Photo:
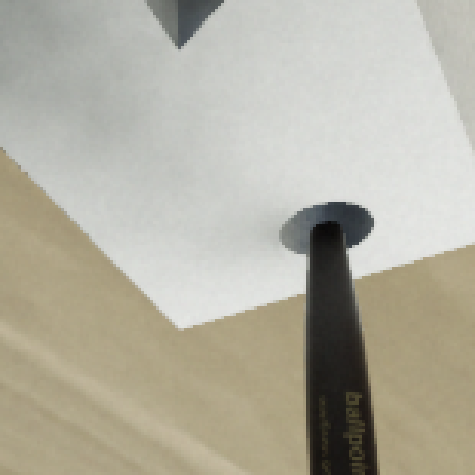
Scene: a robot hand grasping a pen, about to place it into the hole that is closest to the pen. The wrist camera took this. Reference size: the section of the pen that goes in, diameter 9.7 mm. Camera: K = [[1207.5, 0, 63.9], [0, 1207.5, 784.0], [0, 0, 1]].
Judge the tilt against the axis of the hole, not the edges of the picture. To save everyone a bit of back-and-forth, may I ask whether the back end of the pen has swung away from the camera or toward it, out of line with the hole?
Toward
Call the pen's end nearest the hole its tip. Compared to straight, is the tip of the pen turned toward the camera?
No
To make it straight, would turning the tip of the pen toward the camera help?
Yes
